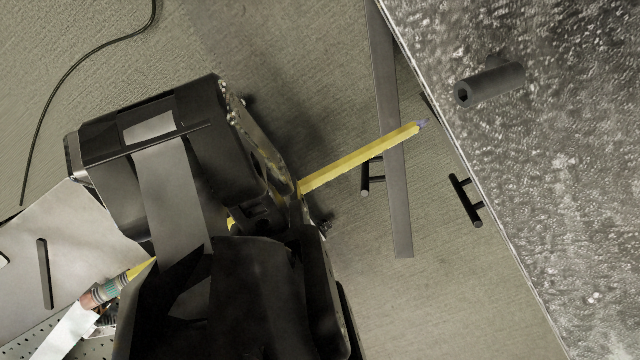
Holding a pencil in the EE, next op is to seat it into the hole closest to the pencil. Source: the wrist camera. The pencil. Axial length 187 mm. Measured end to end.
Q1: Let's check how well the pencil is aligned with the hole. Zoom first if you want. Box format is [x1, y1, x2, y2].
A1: [330, 80, 480, 230]
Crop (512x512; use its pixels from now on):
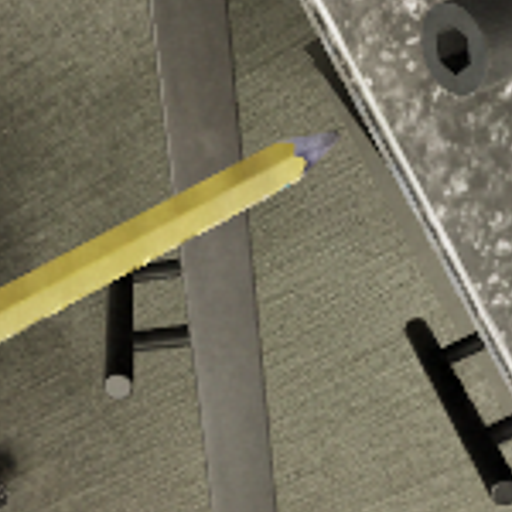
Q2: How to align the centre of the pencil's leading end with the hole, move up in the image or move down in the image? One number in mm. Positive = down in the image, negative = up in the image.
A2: -6.5
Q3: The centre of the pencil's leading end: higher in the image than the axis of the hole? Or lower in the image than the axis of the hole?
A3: Lower
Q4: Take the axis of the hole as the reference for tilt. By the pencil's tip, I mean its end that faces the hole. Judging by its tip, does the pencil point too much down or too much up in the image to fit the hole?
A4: up
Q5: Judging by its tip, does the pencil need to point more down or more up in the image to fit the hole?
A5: down
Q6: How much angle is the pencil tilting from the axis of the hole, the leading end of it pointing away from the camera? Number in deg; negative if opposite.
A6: 6
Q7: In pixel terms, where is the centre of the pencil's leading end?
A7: (337, 134)
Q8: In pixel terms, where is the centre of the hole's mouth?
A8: (452, 49)
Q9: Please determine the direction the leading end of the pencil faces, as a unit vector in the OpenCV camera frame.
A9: [0.85, -0.45, 0.28]
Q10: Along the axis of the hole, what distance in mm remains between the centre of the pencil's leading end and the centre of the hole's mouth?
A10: 25.5 mm
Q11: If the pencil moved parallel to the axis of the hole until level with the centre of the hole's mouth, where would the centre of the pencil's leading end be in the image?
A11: (466, 84)
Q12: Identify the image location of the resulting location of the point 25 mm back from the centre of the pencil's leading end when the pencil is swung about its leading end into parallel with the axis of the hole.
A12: (204, 186)
